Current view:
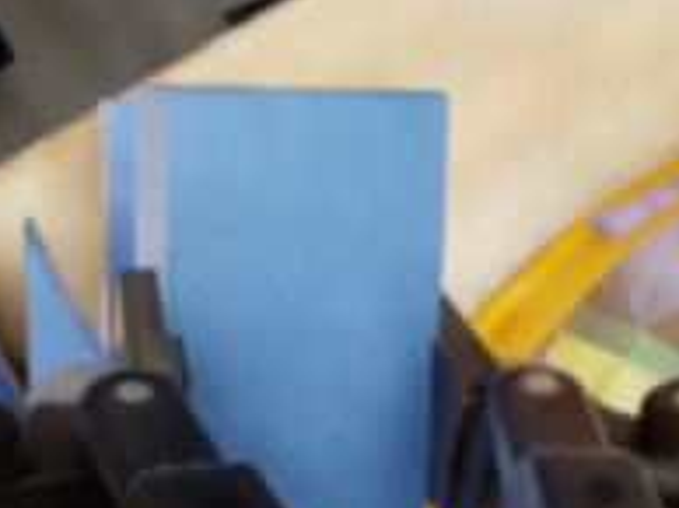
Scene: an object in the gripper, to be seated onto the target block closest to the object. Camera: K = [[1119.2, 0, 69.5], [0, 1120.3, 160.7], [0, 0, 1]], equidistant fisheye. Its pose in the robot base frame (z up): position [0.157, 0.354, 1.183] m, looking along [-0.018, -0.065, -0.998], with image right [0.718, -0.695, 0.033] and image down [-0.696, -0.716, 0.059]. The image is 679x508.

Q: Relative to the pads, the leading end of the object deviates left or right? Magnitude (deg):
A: Right, 1 degree

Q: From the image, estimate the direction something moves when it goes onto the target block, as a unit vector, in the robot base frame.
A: [0.00, 0.00, -1.00]

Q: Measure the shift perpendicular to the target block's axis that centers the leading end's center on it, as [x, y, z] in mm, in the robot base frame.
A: [-2.3, -1.9, 0.0]

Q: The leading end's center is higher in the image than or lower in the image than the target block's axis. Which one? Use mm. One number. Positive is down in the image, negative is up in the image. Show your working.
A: Leading end at (228, 278), target block at (179, 245)
Gap along the axis ≈ 71.2 mm
Pushed straight on, it lands at (180, 233)
Its miss has a component of 11.5 px up in the image
Scale that way ≈ 3.87 px/mm
Offset = 11.5 / 3.87 = 3.0 mm
So: -3.0

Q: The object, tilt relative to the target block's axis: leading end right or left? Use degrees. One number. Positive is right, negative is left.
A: +2

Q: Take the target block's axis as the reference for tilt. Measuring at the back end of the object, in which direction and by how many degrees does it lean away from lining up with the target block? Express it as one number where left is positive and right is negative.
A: +2°

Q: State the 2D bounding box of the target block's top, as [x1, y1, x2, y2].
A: [106, 97, 250, 387]

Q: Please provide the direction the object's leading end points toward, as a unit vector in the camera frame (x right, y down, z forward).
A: [0.00, -0.07, 1.00]

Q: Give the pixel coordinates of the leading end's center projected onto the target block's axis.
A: (226, 293)

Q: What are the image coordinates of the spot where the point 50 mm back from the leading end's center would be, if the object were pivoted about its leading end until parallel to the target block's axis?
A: (285, 332)
